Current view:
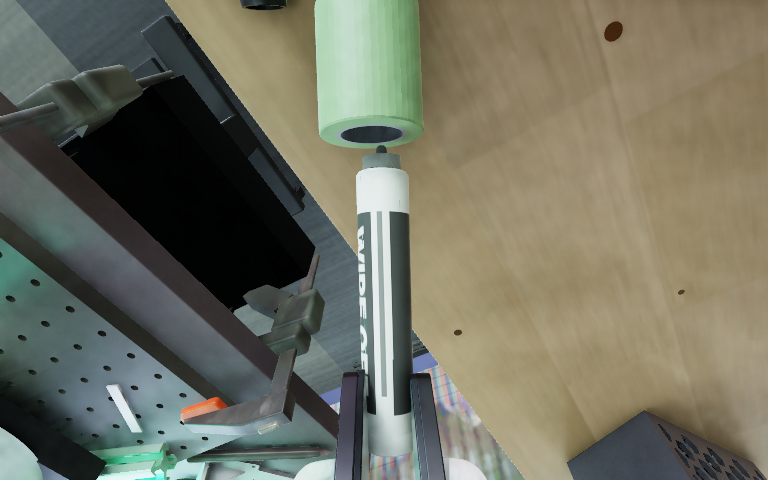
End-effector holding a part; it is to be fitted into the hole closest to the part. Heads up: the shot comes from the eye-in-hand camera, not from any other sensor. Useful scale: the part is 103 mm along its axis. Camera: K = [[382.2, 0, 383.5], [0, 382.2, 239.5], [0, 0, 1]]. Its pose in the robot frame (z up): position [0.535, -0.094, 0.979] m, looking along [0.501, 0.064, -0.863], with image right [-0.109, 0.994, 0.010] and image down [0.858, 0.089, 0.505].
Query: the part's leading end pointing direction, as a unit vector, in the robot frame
[-0.84, -0.11, -0.53]
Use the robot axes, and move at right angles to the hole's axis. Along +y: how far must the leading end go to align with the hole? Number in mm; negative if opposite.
-3
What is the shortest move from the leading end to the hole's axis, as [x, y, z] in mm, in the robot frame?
[-1.6, -3.3, 3.4]
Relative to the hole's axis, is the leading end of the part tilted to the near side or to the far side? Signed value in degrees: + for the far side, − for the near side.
0
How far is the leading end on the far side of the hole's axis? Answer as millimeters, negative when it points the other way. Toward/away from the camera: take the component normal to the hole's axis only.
4
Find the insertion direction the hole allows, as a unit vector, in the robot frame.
[-0.84, -0.13, -0.52]
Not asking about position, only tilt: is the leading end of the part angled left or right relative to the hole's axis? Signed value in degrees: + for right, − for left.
1
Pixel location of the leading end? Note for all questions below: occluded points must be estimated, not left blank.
[381, 145]
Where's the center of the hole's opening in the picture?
[371, 135]
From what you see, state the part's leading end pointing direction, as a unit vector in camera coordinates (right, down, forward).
[-0.02, -1.00, 0.03]
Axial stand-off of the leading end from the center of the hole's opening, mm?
2 mm
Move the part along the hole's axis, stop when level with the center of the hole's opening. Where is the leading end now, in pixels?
[381, 138]
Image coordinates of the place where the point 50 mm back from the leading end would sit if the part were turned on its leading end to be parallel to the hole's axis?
[387, 291]
